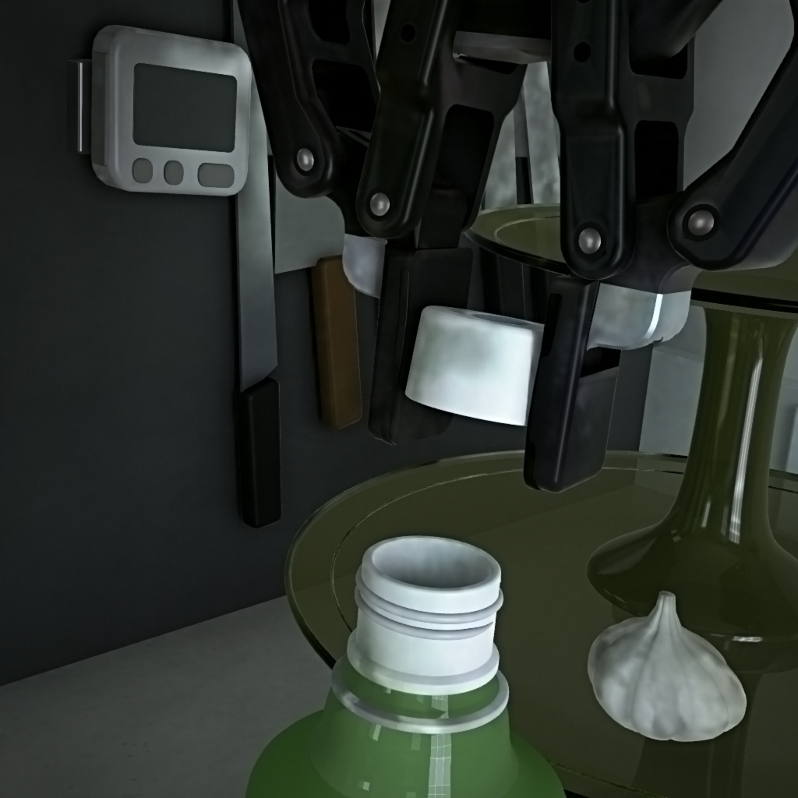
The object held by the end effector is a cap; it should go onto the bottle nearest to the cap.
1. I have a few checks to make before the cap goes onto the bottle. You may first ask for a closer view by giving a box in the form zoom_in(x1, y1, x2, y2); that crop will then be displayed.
zoom_in(240, 240, 690, 690)
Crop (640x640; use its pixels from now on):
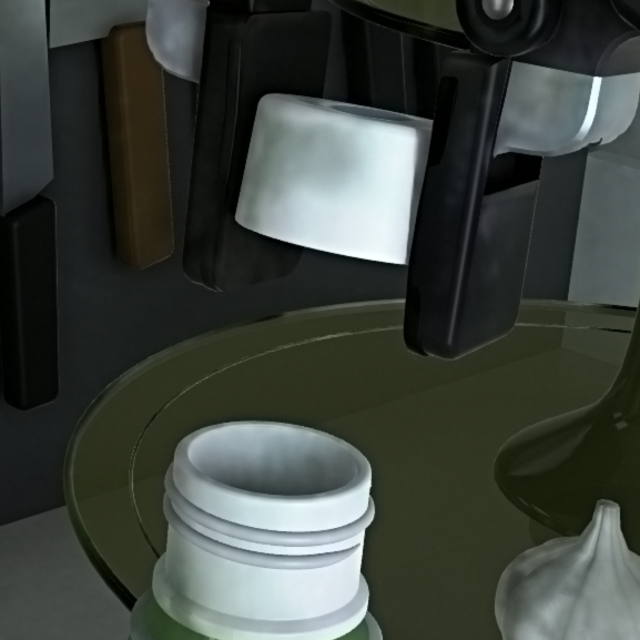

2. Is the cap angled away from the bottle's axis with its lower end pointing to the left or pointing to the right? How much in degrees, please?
left, 5 degrees

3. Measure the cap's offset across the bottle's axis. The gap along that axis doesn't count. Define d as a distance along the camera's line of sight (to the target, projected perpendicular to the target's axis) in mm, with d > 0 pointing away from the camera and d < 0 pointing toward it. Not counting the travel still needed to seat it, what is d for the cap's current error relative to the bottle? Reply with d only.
10.4

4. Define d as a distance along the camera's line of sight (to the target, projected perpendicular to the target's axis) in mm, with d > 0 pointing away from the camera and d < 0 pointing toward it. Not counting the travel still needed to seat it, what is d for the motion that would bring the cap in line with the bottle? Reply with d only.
-10.4

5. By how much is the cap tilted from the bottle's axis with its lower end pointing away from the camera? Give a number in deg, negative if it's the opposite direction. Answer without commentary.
-9

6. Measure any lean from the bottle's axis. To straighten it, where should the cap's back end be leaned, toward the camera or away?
It should be leaned toward the camera.
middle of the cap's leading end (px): (346, 240)
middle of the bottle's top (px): (273, 457)
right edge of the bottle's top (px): (373, 467)
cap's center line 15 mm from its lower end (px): (368, 128)
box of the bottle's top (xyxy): [174, 419, 371, 499]
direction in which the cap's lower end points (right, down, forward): [-0.18, 0.97, 0.13]
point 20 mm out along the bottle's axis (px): (286, 311)
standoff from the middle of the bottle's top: 27.2 mm
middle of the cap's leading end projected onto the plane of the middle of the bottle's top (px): (327, 432)
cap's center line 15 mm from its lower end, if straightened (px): (358, 129)
